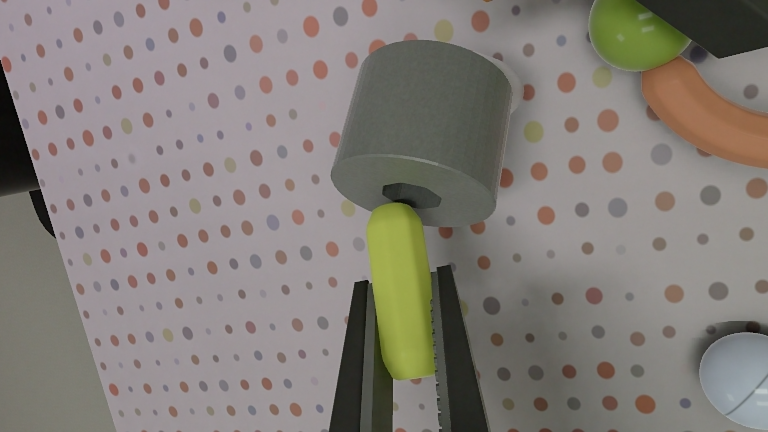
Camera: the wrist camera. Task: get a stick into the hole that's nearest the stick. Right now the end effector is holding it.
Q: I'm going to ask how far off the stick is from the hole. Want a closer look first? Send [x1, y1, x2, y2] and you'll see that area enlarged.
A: [210, 100, 540, 430]
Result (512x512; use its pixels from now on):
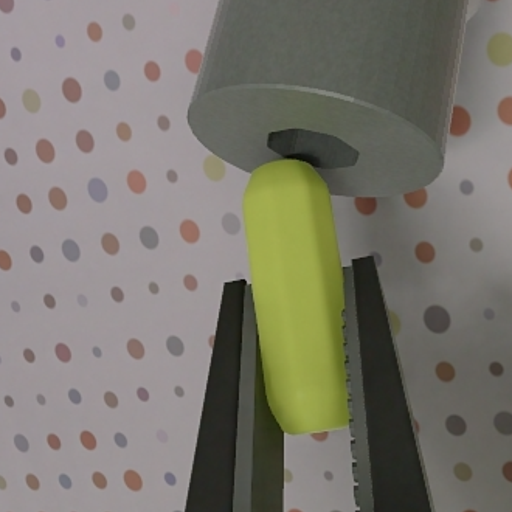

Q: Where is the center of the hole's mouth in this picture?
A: (312, 149)

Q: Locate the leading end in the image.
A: (280, 168)

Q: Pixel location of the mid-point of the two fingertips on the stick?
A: (309, 313)

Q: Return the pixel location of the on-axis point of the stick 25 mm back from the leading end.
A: (297, 283)

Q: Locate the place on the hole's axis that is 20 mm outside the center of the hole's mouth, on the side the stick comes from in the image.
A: (292, 242)

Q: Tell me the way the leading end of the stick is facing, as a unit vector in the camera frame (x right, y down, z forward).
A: [-0.13, -0.93, 0.34]

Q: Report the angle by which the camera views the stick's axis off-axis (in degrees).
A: 69

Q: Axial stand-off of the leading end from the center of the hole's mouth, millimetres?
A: 2.9 mm

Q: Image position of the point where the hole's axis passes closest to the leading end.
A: (309, 162)

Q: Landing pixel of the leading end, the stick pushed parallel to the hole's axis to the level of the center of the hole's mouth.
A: (283, 156)

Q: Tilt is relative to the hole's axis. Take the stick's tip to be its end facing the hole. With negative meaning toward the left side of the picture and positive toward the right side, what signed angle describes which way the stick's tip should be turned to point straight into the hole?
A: +20°

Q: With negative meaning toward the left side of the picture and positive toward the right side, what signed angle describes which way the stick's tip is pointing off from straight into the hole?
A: -20°

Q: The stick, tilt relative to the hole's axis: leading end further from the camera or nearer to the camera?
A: further

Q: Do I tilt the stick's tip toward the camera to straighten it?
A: Yes.

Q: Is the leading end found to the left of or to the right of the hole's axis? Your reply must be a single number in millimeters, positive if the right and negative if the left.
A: -5.5

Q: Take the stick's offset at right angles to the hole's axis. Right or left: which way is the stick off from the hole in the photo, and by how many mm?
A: Left, 5.5 mm

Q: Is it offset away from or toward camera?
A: Away

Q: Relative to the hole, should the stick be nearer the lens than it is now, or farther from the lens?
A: Nearer
